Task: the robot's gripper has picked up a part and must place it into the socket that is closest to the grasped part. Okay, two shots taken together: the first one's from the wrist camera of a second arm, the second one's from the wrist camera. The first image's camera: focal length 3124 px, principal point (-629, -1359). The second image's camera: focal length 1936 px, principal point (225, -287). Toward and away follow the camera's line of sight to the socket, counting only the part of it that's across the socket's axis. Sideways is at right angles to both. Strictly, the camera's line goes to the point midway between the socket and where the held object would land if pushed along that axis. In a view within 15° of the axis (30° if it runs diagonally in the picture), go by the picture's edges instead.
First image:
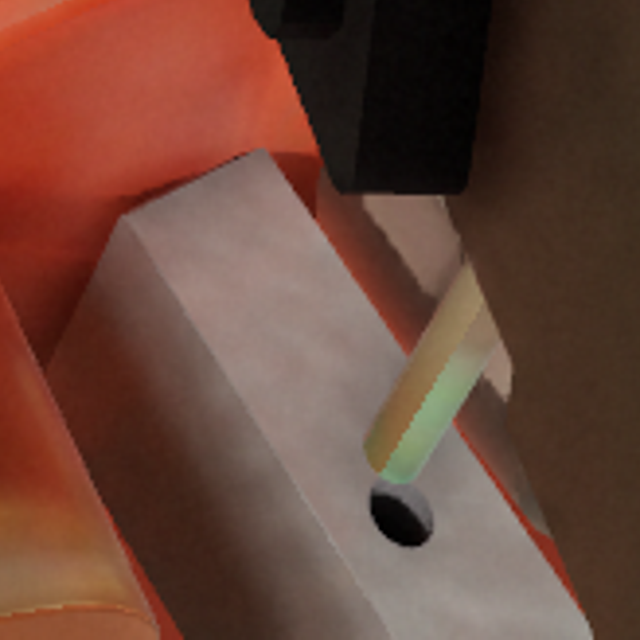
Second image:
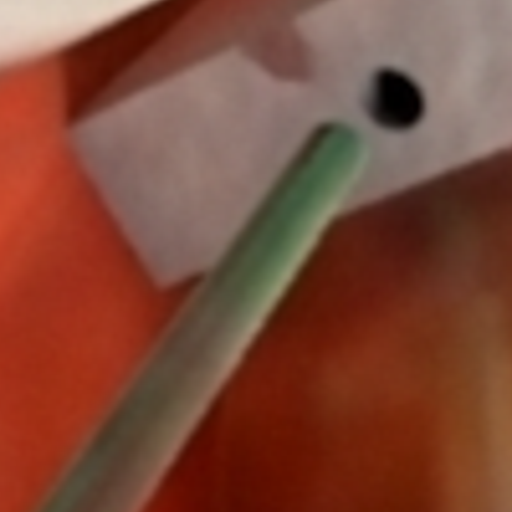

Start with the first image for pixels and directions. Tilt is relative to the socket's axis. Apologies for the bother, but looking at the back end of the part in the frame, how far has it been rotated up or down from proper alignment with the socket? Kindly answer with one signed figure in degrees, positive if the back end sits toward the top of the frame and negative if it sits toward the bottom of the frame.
-2°
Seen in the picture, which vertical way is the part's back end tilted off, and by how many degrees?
Down, 2°
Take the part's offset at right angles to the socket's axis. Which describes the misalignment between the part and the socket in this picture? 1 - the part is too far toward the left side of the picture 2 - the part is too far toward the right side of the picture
1
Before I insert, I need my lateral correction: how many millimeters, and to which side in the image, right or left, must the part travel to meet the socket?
2.2 mm, right
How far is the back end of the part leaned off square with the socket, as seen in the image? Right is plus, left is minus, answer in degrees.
-3°
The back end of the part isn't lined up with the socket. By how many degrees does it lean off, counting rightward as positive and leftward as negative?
-3°
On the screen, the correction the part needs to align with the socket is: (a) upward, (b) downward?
(b) downward
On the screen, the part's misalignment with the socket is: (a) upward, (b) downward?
(a) upward
